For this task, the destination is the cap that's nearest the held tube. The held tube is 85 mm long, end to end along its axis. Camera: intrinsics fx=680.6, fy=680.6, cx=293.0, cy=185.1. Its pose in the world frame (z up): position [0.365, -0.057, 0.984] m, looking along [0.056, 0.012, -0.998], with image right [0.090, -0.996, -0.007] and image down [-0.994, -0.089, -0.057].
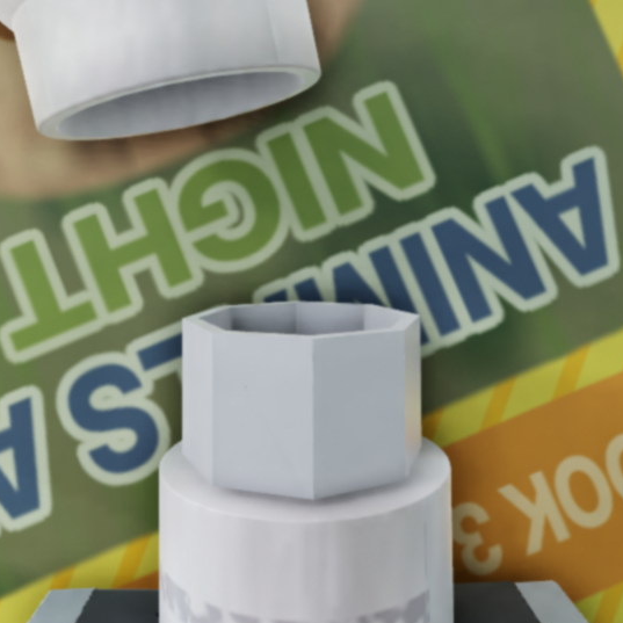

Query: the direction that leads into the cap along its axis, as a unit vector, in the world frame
[0.95, 0.30, 0.03]
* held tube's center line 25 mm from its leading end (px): [305, 568]
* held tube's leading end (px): [302, 315]
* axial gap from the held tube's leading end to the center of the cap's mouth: 23.3 mm
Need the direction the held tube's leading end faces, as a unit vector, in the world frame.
[0.99, 0.10, 0.02]
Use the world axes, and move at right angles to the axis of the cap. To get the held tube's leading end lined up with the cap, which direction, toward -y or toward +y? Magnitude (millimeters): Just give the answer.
+y, 6.8 mm
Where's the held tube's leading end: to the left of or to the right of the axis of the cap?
right
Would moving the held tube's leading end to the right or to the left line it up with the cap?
left
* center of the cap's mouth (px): [184, 107]
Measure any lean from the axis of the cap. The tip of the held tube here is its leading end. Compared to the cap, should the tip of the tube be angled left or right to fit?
Left.
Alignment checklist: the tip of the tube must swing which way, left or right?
left
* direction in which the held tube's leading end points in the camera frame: [-0.01, -1.00, 0.04]
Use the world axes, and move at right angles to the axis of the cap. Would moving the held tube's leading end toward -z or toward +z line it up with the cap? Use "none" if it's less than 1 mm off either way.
none
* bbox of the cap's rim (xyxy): [56, 72, 303, 137]
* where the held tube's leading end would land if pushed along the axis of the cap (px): [252, 91]
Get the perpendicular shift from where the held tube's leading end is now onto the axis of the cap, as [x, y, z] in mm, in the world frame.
[-2.2, 6.8, -0.3]
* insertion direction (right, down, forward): [-0.22, -0.98, 0.03]
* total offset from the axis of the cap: 7.1 mm
